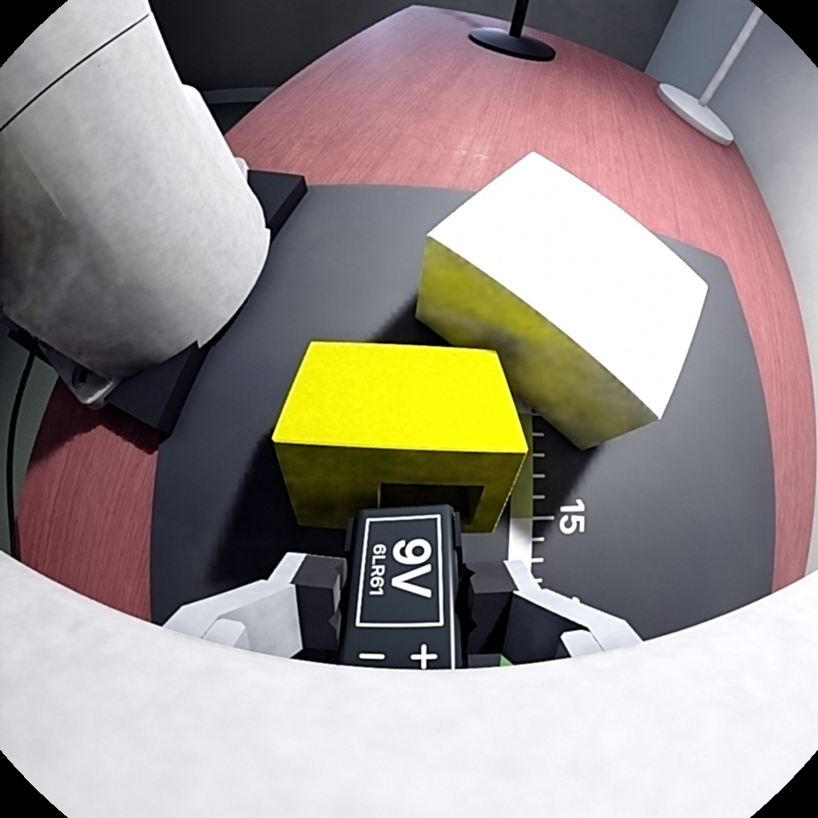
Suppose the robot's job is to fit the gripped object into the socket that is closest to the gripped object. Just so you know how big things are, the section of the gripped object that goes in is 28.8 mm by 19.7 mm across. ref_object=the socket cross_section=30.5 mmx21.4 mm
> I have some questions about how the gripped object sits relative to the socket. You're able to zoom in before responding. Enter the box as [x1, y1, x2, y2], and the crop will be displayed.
[280, 420, 630, 770]
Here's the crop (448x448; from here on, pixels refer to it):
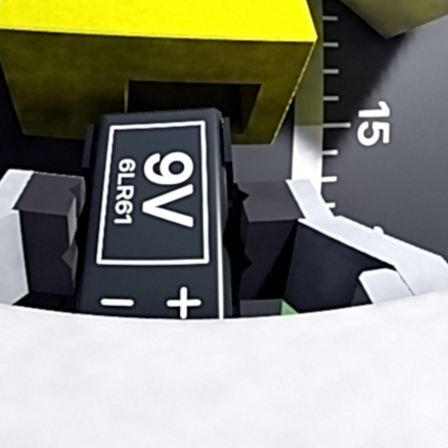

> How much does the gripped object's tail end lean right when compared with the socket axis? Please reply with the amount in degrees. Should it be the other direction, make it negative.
-1

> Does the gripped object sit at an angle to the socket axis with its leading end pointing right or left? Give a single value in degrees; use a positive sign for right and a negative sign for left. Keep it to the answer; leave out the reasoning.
+1

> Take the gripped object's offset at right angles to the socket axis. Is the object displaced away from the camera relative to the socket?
No

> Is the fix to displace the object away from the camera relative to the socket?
Yes

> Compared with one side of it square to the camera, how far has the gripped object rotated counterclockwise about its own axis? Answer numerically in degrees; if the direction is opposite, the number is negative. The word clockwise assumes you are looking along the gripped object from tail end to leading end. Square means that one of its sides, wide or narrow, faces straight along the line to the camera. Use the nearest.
+9

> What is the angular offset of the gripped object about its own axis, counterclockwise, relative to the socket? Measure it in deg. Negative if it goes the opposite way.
+11

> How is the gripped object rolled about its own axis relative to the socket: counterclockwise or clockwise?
counterclockwise

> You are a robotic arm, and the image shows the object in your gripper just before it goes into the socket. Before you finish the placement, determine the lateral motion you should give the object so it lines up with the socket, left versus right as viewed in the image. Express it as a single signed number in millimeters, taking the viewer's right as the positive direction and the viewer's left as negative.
+5.7 mm

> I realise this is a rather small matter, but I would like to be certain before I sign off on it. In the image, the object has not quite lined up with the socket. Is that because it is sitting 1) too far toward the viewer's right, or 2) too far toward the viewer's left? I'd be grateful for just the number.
2

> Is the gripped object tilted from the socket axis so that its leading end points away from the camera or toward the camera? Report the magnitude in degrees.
0°

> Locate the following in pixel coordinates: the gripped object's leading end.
(164, 129)

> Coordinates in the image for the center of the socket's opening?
(189, 109)

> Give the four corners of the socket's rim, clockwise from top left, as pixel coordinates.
(124, 79), (261, 83), (244, 134), (125, 131)

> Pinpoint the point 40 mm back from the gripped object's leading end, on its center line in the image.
(159, 308)

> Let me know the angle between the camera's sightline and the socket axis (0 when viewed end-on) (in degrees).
56°

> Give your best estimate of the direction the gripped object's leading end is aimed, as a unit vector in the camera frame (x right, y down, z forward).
[0.02, -0.65, 0.76]

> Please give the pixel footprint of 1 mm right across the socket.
4.2

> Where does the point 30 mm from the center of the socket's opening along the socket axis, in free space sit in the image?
(193, 229)

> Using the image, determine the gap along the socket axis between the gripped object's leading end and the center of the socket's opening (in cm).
0.72 cm

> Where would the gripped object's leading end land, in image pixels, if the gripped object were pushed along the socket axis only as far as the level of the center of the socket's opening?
(164, 102)

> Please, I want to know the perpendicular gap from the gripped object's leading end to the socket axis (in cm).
0.65 cm
